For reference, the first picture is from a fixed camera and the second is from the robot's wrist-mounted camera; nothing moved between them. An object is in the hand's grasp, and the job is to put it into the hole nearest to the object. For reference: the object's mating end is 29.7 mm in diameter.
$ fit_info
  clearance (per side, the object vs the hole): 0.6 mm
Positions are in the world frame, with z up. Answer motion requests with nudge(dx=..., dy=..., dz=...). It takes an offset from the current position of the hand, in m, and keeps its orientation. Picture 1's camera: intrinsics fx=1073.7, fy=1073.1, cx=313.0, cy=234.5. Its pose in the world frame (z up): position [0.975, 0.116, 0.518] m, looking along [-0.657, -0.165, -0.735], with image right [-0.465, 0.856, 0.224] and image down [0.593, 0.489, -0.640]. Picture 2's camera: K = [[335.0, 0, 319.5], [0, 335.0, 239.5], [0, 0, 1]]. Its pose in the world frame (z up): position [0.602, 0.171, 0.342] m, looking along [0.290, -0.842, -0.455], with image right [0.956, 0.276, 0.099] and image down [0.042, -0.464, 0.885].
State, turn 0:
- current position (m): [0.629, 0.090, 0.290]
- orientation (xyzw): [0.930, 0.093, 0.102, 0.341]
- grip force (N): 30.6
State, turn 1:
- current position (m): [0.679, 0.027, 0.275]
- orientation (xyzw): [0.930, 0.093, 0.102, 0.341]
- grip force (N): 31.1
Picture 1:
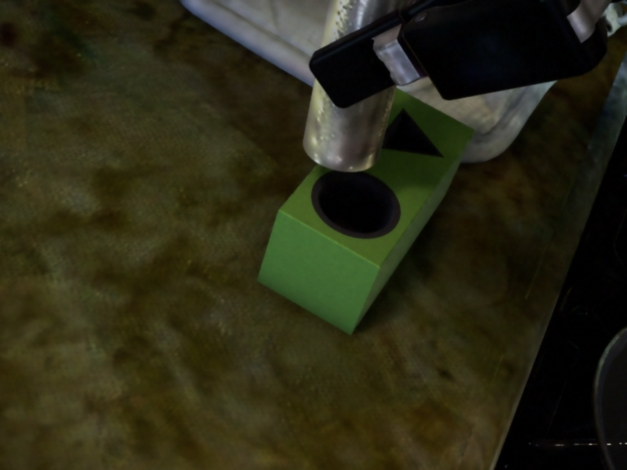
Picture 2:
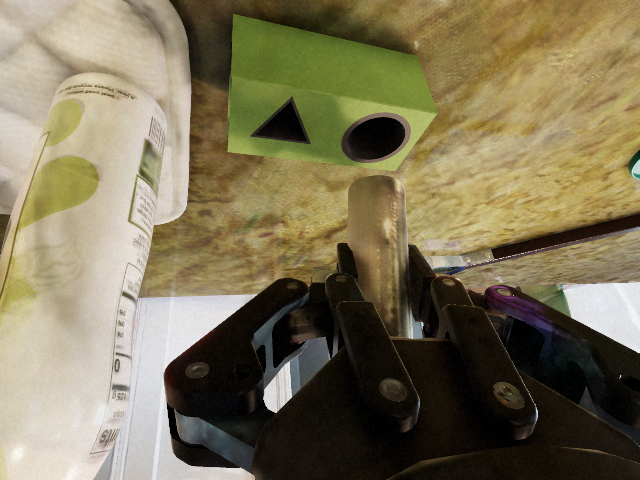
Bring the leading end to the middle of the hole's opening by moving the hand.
nudge(dx=-0.002, dy=0.013, dz=-0.023)
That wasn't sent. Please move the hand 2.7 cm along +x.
nudge(dx=0.027, dy=0.000, dz=0.000)
